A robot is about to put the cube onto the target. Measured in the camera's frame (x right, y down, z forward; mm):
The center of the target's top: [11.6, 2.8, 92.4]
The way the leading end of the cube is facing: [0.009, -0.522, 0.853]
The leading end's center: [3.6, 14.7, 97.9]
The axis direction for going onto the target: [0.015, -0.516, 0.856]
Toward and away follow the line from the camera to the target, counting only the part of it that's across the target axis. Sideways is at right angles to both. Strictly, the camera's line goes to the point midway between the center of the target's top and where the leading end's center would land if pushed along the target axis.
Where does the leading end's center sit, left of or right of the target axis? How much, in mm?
9.4 mm left
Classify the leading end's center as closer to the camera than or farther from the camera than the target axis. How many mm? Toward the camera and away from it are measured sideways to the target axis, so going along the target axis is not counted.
12.1 mm farther
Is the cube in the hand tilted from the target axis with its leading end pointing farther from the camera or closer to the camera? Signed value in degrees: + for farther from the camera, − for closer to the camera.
0
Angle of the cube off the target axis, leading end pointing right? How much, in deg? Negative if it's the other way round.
0
